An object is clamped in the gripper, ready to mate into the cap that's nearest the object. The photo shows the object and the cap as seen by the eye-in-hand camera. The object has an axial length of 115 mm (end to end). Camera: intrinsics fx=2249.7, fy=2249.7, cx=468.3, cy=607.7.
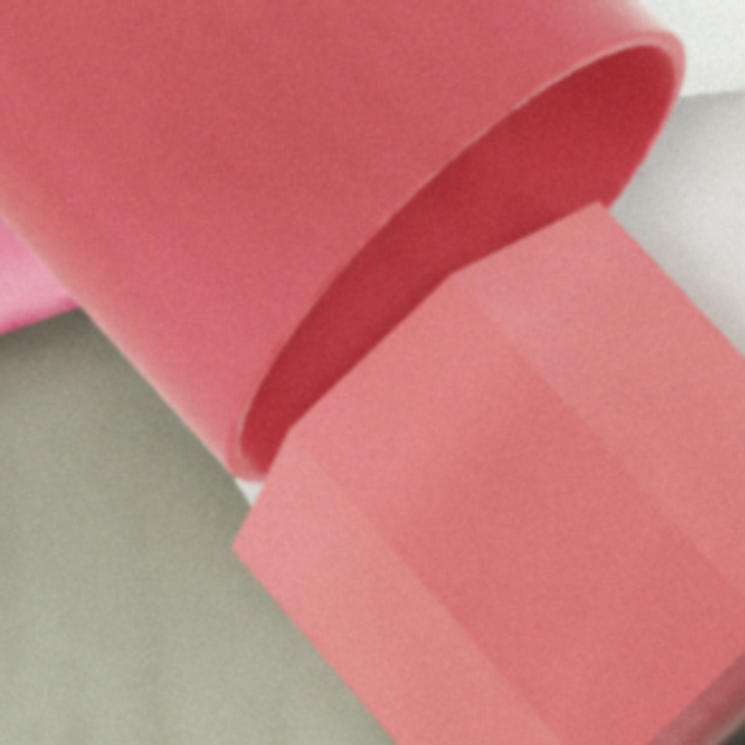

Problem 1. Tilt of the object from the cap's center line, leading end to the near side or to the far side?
far side
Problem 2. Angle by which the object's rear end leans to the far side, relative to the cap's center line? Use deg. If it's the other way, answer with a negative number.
-3
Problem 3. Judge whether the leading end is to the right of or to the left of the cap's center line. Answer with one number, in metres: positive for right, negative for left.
-0.0056
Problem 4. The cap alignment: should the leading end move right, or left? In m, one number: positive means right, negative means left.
+0.0056
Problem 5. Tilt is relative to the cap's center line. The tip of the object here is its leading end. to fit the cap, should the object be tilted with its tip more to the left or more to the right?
left
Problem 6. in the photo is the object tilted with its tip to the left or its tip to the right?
right
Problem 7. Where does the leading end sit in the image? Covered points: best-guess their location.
(438, 393)
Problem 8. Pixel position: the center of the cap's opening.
(462, 269)
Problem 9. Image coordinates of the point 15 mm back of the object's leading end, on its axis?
(619, 596)
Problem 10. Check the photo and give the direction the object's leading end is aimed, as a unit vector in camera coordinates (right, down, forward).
[-0.64, -0.74, 0.21]
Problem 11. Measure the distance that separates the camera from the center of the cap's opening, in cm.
12.5 cm
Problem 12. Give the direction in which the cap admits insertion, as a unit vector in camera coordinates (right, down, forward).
[-0.67, -0.72, 0.15]
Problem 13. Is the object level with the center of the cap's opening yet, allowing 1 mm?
no
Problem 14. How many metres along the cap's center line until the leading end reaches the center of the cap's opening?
0.0043 m
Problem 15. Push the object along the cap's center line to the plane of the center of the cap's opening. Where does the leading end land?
(386, 337)
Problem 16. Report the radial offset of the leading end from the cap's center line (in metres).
0.0056 m
